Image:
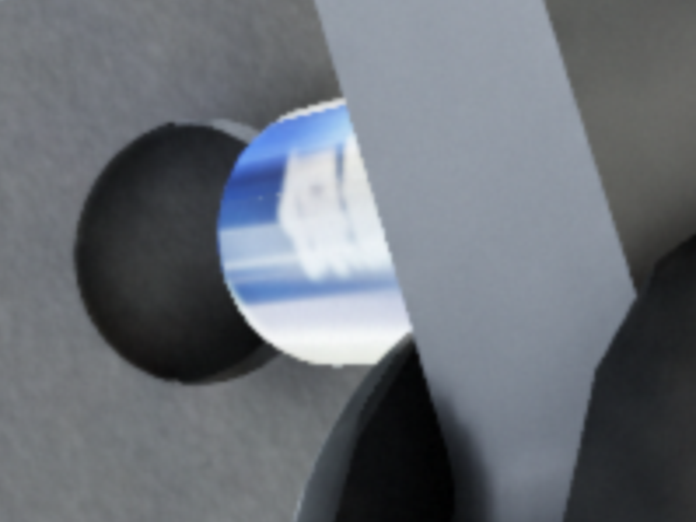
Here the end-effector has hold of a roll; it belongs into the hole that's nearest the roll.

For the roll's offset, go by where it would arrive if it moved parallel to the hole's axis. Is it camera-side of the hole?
No.
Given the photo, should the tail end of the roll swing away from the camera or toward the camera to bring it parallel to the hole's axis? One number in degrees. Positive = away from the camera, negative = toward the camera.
-7
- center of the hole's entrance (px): (204, 249)
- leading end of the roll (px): (329, 233)
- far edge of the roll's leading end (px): (438, 227)
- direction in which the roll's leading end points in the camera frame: [-0.53, 0.22, 0.82]
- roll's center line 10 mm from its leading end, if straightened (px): (354, 232)
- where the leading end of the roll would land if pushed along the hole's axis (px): (318, 234)
